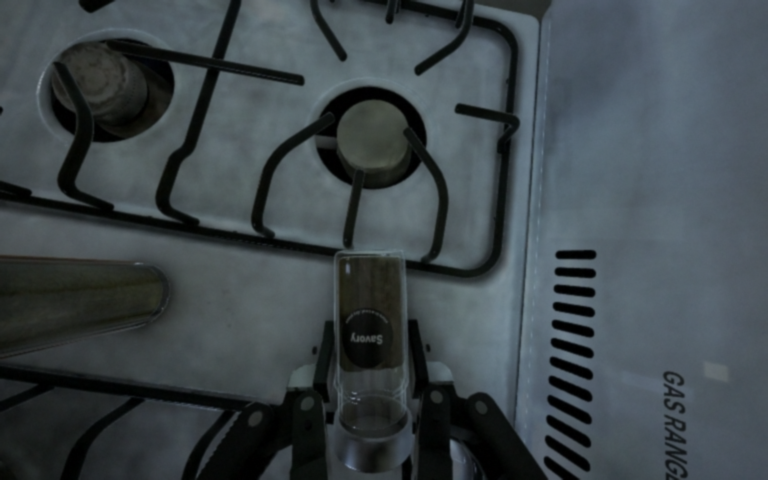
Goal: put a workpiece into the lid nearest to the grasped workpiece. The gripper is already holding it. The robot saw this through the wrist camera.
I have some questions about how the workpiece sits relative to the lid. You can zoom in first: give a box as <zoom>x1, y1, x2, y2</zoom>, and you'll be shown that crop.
<zoom>220, 210, 490, 480</zoom>
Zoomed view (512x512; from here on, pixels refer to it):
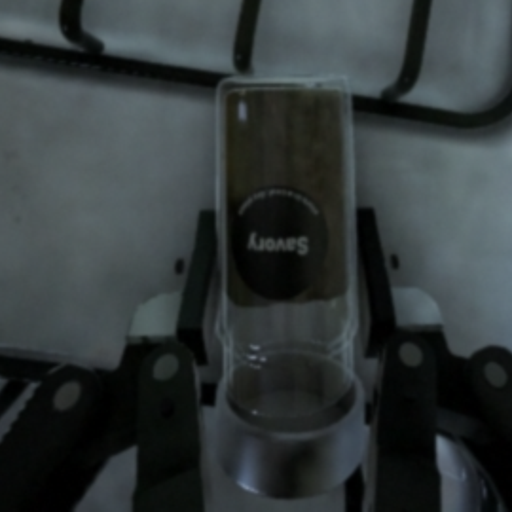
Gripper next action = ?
Swing the workpiece's back end 3 degrees to the right and 2 degrees further from the camera, pivoting on its leading end. Move the workpiece 0.8 mm to the right and 1.7 mm further from the camera. Then push it straight in.
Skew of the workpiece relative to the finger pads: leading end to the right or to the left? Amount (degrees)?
1 degree right
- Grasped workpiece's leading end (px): (289, 372)
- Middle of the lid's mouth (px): (291, 386)
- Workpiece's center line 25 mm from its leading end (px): (287, 285)
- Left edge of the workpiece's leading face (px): (224, 374)
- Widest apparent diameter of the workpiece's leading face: 130 px
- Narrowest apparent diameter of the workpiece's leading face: 79 px
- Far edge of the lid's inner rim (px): (292, 351)
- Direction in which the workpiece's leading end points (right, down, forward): [0.02, 0.99, -0.12]
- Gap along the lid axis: 4.8 mm
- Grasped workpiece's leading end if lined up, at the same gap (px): (291, 368)
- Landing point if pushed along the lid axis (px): (288, 389)
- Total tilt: 4 degrees
